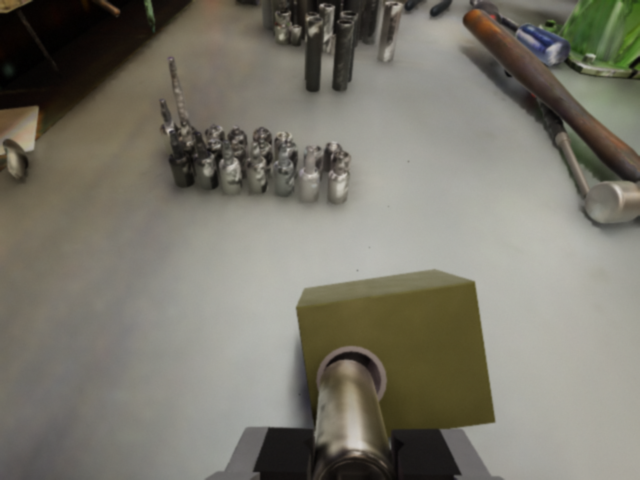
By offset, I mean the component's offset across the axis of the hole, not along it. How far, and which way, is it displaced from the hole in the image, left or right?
1.8 mm left

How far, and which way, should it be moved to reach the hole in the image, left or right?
1.8 mm right

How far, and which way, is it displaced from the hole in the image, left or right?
1.8 mm left
